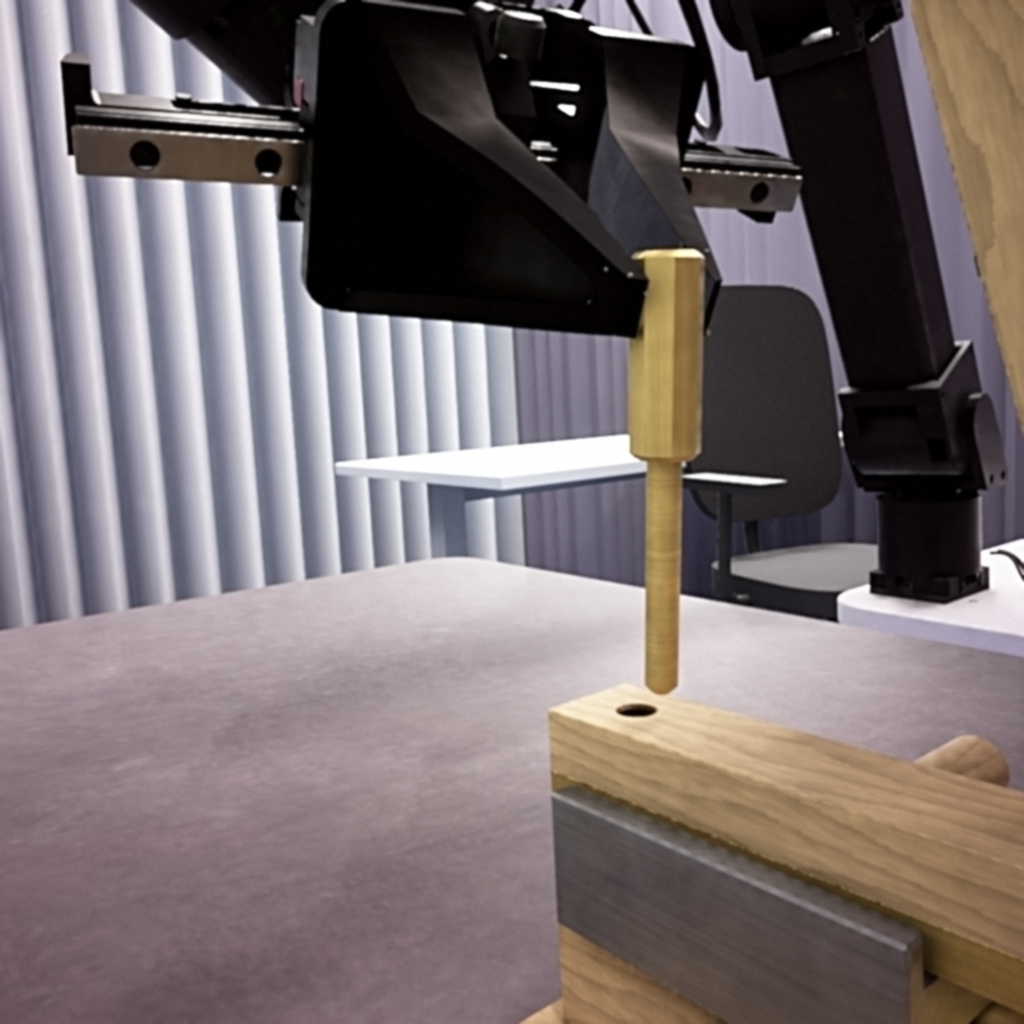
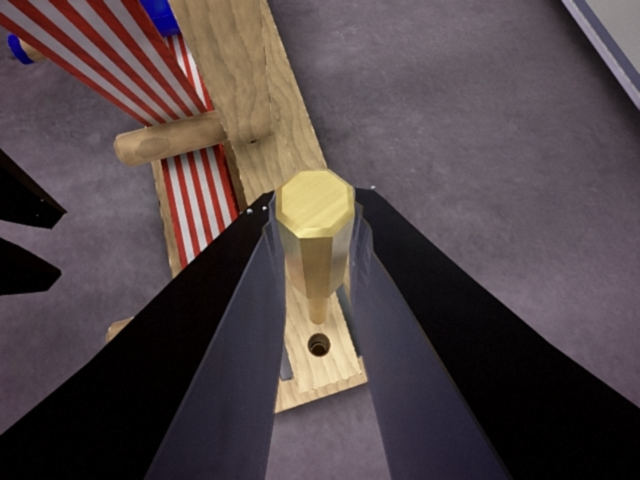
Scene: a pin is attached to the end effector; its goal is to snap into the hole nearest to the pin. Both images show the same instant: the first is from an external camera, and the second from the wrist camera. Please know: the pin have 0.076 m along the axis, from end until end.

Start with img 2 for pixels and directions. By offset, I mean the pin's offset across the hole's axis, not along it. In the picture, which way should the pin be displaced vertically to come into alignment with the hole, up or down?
Down
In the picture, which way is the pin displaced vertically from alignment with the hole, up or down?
Up
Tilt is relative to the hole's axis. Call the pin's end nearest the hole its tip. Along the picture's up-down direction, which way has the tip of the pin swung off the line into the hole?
Downward
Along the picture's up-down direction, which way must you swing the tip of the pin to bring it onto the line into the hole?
Upward
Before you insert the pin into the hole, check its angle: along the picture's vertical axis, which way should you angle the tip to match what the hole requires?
Up
